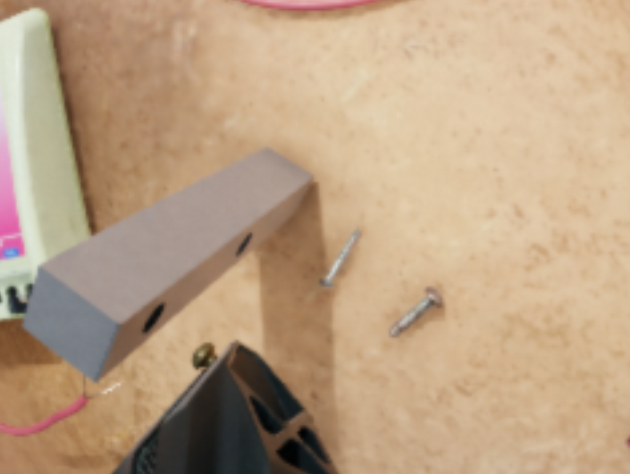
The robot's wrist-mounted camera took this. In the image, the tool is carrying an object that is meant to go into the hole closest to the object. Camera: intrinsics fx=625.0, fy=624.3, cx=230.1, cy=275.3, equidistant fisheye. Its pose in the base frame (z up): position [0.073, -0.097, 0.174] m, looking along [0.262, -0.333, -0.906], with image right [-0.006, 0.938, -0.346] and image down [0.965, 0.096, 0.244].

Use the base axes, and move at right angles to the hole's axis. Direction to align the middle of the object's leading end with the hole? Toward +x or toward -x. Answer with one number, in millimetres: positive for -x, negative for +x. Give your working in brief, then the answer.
Move toward the bottom of the picture ≈ -0.4 mm, along [0.76, -0.41, 0.51]
Move further from the camera ≈ 5.9 mm, along [0.45, -0.24, -0.86]
x: -0.4 × 0.76 + 5.9 × 0.45 = 2.4 mm
So: -2.4

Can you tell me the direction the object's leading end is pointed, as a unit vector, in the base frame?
[-0.48, -0.87, -0.04]

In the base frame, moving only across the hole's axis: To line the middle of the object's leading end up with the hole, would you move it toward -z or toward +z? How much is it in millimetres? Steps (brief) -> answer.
Move toward the bottom of the picture ≈ -0.4 mm, along [0.76, -0.41, 0.51]
Move further from the camera ≈ 5.9 mm, along [0.45, -0.24, -0.86]
z: -0.4 × 0.51 + 5.9 × -0.86 = -5.3 mm
So: 5.3 mm -z

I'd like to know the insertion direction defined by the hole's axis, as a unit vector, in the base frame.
[-0.48, -0.88, 0.00]

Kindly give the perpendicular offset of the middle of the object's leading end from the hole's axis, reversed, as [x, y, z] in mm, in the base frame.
[2.3, -1.3, -5.3]

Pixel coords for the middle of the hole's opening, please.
[153, 318]

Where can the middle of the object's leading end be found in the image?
[196, 350]

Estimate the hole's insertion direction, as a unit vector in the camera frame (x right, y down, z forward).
[-0.82, -0.54, 0.17]

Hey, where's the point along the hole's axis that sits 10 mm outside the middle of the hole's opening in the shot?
[194, 346]

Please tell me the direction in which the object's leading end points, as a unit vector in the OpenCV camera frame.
[-0.80, -0.56, 0.20]

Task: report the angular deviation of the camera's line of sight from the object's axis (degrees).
80

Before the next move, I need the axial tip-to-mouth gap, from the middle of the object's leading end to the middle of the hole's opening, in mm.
11.7

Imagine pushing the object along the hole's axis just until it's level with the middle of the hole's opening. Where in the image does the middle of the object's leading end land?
[146, 316]
